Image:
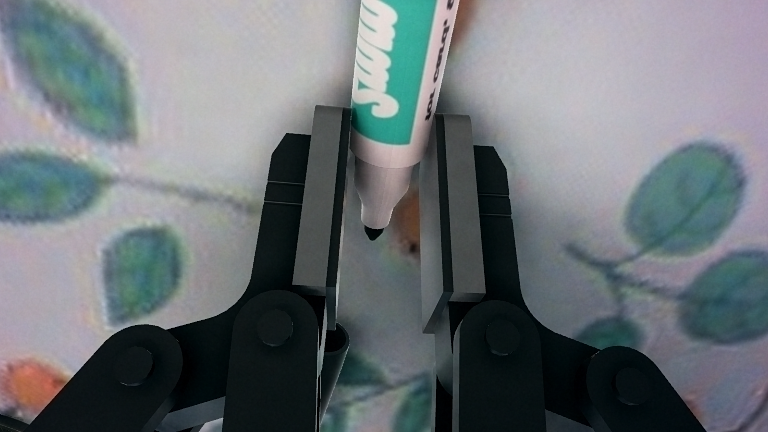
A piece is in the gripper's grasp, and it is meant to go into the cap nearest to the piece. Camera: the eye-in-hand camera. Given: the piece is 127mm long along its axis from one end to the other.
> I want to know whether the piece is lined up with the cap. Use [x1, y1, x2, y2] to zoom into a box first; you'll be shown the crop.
[150, 82, 500, 432]
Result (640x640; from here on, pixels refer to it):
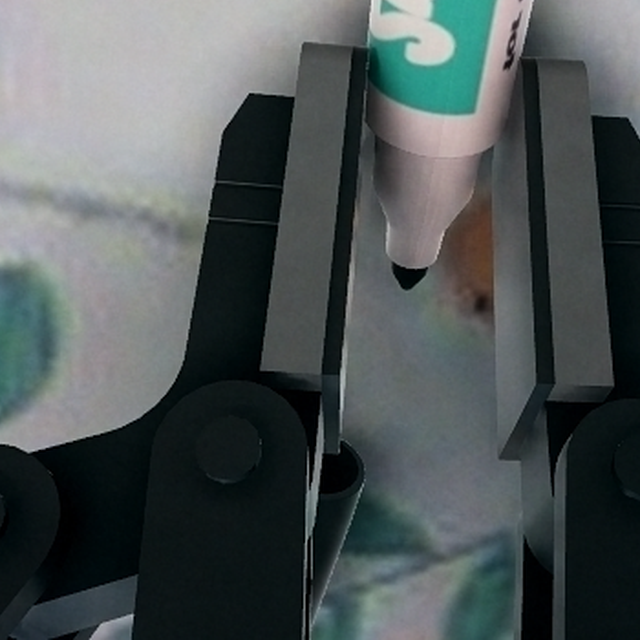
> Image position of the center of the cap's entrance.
x=315, y=462
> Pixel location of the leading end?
x=406, y=285
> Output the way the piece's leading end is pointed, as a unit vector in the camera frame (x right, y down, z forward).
[-0.13, 0.74, 0.66]
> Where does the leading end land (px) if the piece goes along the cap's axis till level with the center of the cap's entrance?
x=343, y=481
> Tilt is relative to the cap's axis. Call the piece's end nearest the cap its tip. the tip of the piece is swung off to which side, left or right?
right
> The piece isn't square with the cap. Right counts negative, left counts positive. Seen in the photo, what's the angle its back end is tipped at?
7°
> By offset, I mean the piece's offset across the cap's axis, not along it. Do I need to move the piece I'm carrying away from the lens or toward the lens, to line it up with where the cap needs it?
I need to move it away from the lens.
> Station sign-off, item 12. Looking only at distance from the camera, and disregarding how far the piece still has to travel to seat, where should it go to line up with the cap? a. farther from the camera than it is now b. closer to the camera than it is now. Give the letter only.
a
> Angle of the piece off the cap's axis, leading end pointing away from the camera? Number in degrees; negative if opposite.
+15
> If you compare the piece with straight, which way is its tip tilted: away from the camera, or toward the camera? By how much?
Away from the camera, 15 degrees
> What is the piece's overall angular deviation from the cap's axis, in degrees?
17°
